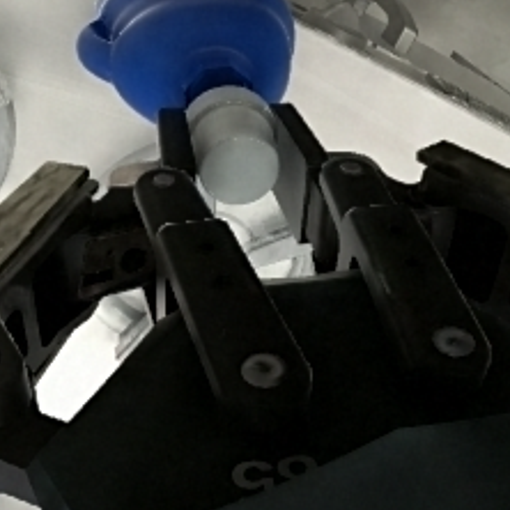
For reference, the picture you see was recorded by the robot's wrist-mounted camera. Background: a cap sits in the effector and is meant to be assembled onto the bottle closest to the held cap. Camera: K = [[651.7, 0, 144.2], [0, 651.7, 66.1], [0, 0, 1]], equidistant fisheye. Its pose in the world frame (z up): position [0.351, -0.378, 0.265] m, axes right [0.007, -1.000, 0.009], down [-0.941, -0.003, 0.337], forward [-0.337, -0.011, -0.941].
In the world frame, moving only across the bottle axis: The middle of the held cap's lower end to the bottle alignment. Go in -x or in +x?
+x
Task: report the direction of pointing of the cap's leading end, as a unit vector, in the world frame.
[0.00, 0.00, -1.00]
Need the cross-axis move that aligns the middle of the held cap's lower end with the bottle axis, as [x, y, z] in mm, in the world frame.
[5.7, 1.5, 0.0]
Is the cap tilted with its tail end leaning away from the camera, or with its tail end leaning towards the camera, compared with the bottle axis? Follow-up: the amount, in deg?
0°
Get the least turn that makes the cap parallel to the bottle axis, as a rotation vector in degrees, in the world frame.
[0, 0, 0]
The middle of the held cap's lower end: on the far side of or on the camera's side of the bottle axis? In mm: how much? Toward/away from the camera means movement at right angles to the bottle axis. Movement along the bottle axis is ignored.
Far side, 5.9 mm
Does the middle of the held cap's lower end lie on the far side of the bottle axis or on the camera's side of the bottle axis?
Far side
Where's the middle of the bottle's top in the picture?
(219, 99)
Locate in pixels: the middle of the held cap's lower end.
(227, 129)
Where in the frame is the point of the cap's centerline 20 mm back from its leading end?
(237, 164)
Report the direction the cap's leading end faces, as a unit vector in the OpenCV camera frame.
[-0.01, -0.34, 0.94]
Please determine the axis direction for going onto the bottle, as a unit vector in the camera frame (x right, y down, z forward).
[-0.01, -0.34, 0.94]
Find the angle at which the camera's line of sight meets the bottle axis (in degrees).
24°
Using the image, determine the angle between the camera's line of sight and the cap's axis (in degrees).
26°
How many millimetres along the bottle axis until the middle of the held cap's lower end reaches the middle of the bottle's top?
6.4 mm
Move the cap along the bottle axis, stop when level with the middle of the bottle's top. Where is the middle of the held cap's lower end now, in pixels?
(224, 119)
